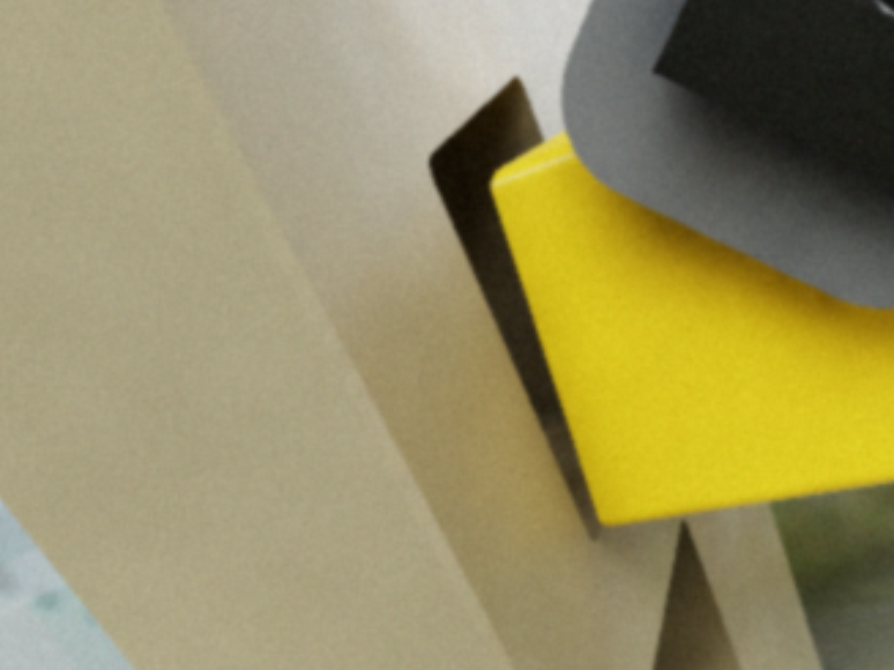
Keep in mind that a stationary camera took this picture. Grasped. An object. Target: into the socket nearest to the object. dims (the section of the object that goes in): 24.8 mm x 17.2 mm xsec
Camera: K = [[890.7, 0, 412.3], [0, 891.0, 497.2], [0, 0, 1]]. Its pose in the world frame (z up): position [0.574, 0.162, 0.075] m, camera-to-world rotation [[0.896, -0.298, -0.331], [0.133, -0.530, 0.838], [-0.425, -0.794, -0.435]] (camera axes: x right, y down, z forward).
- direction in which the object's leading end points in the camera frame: [-0.85, 0.15, 0.50]
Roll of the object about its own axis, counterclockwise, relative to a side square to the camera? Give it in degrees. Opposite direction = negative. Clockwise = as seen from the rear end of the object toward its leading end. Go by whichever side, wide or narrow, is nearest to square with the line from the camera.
14
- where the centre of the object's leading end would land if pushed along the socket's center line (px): (562, 329)
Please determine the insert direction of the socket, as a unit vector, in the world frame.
[-0.97, 0.24, 0.00]
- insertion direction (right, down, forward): [-0.84, 0.16, 0.52]
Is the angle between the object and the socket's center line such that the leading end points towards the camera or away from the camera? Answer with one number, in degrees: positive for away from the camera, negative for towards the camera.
-1
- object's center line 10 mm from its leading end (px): (723, 287)
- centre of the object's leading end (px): (579, 324)
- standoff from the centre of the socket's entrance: 1.3 mm
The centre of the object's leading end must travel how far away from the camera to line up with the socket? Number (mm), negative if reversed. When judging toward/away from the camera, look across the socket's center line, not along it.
-0.1
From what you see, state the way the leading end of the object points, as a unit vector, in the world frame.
[-0.97, 0.22, 0.03]
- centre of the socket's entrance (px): (556, 305)
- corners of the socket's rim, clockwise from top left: (424, 160), (519, 72), (640, 399), (594, 549)
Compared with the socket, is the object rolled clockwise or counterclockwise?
clockwise
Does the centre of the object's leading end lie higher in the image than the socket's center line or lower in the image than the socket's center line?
lower
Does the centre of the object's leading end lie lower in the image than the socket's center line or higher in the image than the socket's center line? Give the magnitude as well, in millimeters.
1.8 mm lower
